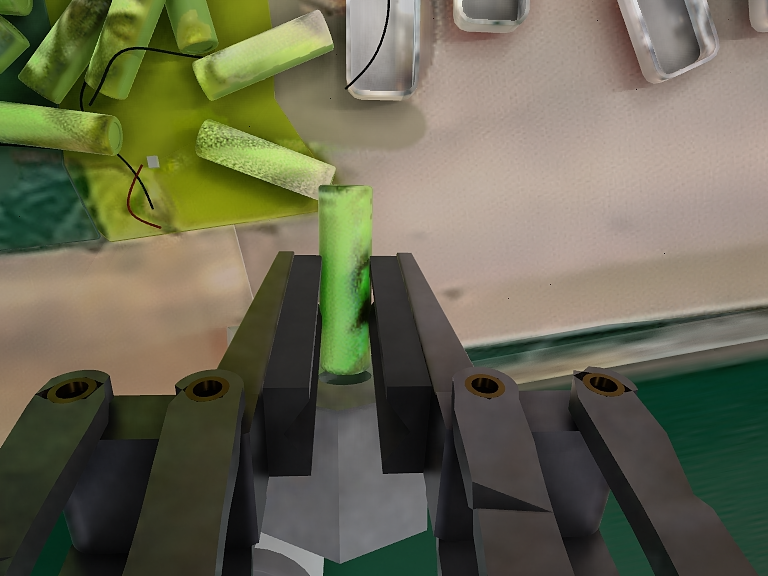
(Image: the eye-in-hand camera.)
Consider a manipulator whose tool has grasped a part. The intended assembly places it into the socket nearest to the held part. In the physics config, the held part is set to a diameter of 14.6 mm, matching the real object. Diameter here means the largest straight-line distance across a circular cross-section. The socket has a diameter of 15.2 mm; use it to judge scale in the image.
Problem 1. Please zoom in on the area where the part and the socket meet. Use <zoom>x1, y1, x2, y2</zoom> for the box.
<zoom>250, 180, 490, 420</zoom>
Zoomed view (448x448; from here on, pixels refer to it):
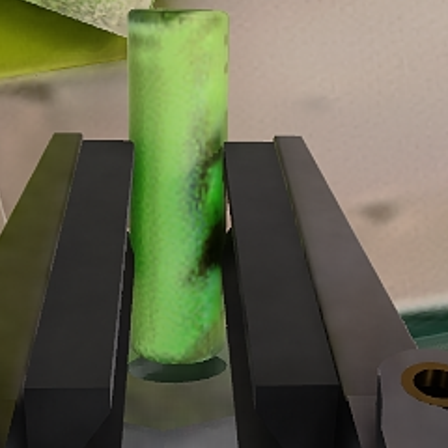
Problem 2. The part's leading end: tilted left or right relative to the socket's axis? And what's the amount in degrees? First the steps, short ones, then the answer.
Leading end at (177, 347)
50 mm back along its center line: (178, 23)
If it were straight, that would be at (173, 23)
The difference has a component of 4.7 px right
At about 6.81 px/mm, that's 4.7 / 6.81 = 0.7 mm
Its rear end leans asin(0.7 / 50) = 1° that way, so its leading end points left
Answer: left, 1°
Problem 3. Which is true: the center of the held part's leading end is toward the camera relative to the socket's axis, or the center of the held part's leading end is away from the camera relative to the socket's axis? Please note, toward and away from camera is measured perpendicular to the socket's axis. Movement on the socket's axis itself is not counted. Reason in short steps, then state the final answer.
Leading end at (177, 347), socket at (176, 366)
Gap along the axis ≈ 1.6 mm
Pushed straight in, it lands at (178, 357)
Its miss has a component of 8.2 px away from the camera
Scale that way ≈ 2.02 px/mm
Offset = 8.2 / 2.02 = 4.1 mm
Answer: away
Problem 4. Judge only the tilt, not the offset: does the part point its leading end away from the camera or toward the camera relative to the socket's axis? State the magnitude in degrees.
away, 4°
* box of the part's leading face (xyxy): [130, 331, 225, 366]
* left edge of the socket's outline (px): (126, 367)
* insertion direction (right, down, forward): [0.00, 0.99, 0.15]
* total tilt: 4°
